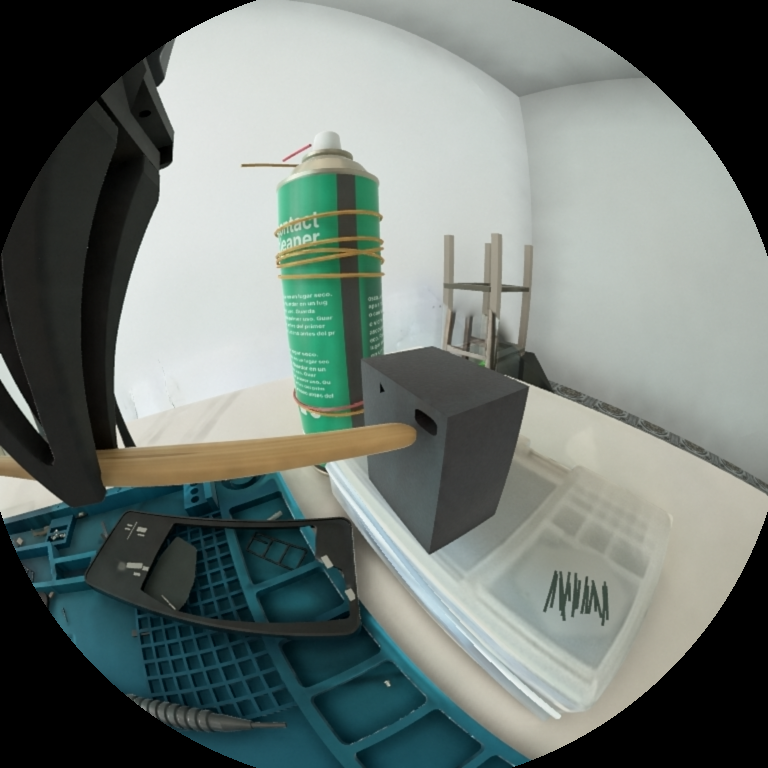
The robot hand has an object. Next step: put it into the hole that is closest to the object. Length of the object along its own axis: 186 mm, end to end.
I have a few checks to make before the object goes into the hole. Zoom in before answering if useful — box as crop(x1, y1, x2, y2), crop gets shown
crop(300, 290, 530, 520)
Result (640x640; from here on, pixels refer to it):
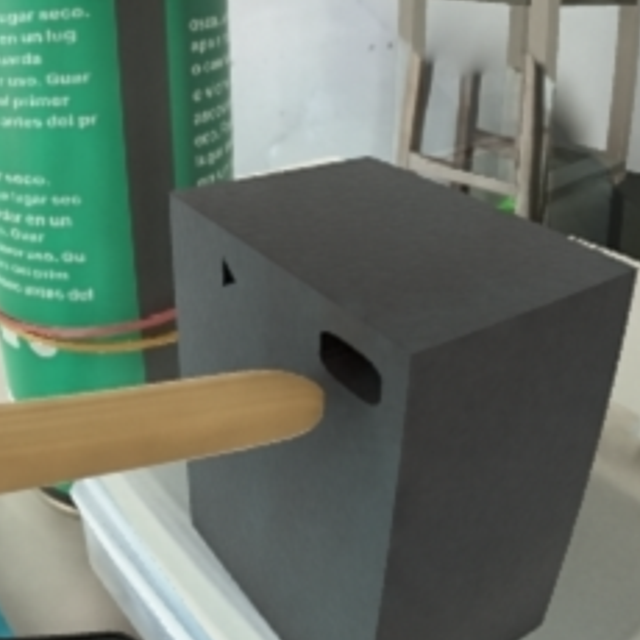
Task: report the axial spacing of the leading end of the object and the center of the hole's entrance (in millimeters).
3.1 mm
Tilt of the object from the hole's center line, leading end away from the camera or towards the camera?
Away
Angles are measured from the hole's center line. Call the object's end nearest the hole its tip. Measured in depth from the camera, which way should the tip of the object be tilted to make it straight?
Toward the camera
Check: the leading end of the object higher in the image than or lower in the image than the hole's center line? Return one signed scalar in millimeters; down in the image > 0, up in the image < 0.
+1.7
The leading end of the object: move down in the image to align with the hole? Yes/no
No
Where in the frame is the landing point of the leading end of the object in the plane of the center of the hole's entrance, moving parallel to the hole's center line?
(340, 386)
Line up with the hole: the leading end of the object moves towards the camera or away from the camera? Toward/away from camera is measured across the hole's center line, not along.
Towards
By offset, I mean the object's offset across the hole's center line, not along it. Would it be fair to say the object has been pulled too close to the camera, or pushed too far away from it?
pushed
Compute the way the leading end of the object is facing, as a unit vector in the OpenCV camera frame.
[0.89, -0.07, 0.46]
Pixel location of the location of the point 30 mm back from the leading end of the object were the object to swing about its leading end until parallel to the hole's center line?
(45, 481)
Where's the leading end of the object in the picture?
(316, 394)
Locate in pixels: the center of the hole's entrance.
(348, 367)
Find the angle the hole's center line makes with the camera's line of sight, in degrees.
59°
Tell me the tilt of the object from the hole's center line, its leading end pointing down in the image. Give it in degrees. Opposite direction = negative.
+7
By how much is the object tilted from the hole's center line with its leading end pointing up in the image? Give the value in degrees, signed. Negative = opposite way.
-7
